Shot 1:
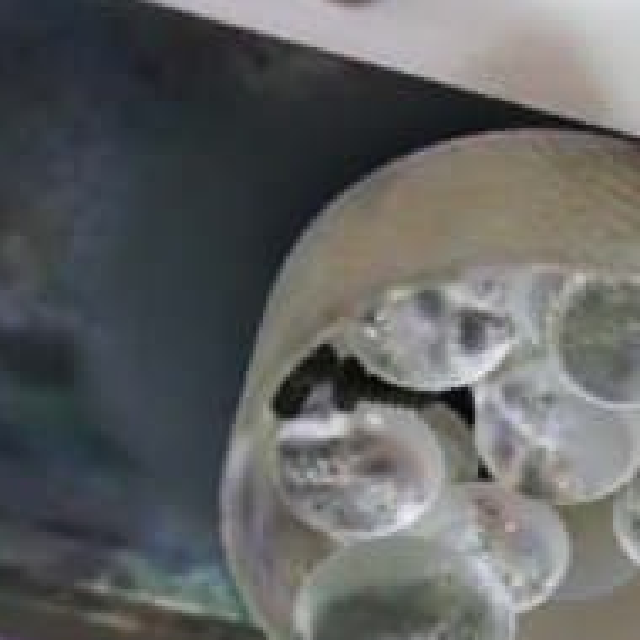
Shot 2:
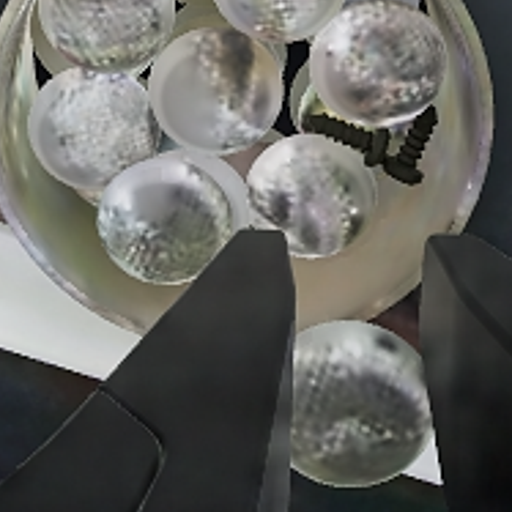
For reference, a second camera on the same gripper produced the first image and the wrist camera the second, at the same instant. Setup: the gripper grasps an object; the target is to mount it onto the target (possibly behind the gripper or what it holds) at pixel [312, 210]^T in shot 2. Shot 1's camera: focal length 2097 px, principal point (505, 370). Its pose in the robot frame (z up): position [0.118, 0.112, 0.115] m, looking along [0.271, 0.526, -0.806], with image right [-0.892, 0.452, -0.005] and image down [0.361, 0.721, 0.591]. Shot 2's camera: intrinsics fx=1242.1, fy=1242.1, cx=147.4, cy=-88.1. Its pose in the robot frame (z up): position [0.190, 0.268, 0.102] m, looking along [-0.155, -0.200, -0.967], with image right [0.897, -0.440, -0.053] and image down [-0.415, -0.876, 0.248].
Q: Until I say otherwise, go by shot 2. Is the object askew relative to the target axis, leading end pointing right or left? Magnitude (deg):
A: 0.6° right

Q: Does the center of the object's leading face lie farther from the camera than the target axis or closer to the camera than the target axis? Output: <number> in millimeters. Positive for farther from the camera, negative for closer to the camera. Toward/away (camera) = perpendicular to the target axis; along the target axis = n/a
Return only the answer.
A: 0.2

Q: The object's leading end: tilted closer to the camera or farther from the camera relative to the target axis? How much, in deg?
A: 1.9° farther
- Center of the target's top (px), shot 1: (428, 335)
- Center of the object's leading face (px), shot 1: (404, 614)
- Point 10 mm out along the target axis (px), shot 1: (423, 406)
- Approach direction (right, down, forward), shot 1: [0.01, -0.59, 0.81]
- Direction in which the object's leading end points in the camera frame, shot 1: [-0.01, -0.62, 0.79]
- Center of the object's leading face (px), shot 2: (347, 397)
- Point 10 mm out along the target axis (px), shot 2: (319, 254)
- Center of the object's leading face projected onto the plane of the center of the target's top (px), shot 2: (316, 211)
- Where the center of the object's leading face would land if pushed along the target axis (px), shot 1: (422, 333)
